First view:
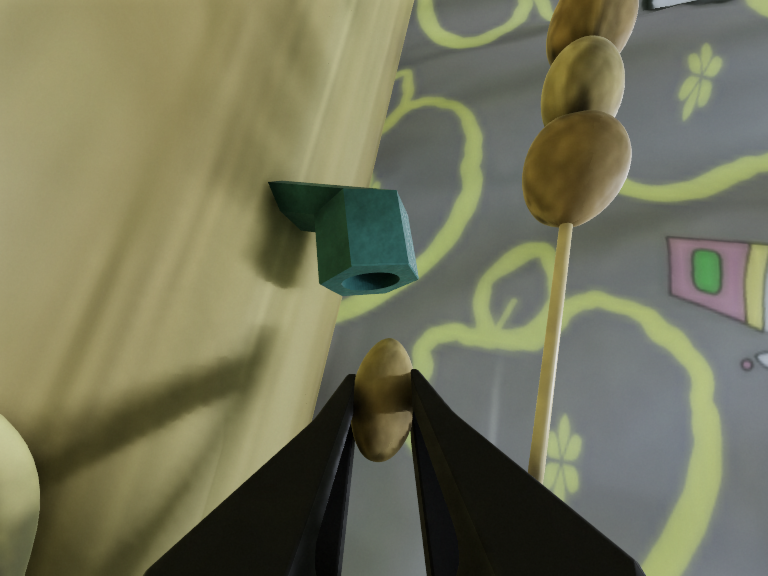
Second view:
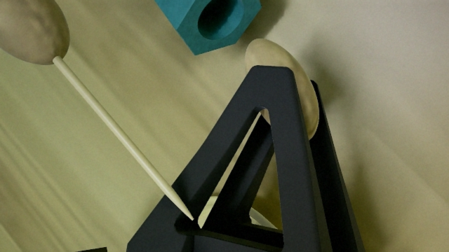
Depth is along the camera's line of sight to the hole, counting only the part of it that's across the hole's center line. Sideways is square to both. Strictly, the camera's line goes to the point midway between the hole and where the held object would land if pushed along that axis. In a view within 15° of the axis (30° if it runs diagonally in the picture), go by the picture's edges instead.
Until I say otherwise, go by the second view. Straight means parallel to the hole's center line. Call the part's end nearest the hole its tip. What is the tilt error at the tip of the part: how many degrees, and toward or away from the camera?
15.6° toward the camera
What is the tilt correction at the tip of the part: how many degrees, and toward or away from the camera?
15.6° away from the camera
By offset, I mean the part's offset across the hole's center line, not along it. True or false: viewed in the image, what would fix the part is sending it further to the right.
False
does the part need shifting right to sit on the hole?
no
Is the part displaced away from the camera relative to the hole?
No
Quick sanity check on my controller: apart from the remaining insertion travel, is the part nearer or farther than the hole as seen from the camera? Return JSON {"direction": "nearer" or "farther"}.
{"direction": "nearer"}
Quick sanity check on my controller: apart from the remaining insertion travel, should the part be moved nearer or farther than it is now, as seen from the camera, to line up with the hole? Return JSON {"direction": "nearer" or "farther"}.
{"direction": "farther"}
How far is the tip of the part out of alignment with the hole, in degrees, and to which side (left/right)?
10.5 degrees, right
